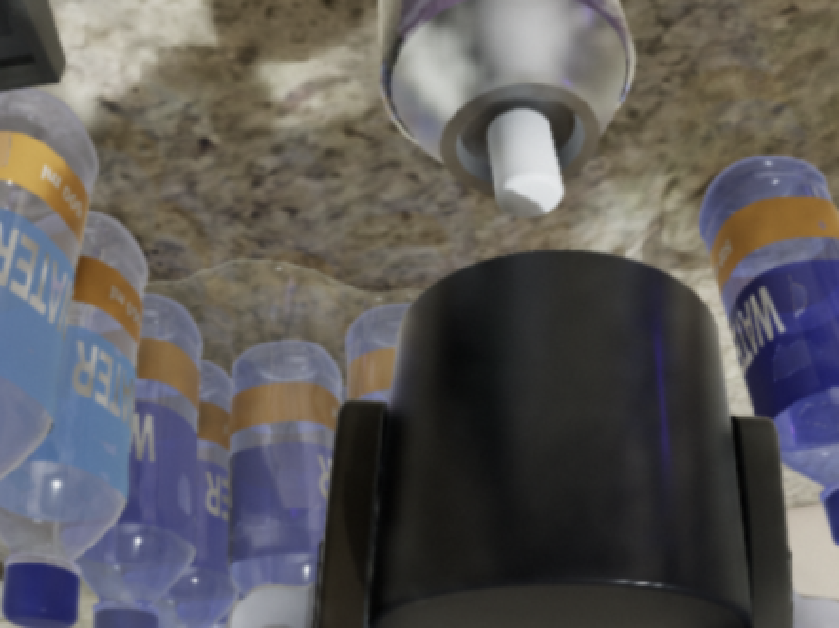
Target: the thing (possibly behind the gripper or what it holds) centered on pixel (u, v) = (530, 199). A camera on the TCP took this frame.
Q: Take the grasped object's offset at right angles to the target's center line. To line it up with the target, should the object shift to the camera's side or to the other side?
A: the camera's side
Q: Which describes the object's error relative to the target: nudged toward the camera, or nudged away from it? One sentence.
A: It's nudged away from the camera.
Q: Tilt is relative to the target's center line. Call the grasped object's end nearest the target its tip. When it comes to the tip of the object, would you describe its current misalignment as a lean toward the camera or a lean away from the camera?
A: Away
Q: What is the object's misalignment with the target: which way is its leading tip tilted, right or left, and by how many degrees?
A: Right, 8.0 degrees
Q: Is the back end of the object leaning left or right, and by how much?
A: Left, 8.0°
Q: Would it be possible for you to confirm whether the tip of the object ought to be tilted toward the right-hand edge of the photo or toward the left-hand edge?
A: It ought to be tilted toward the left-hand edge.
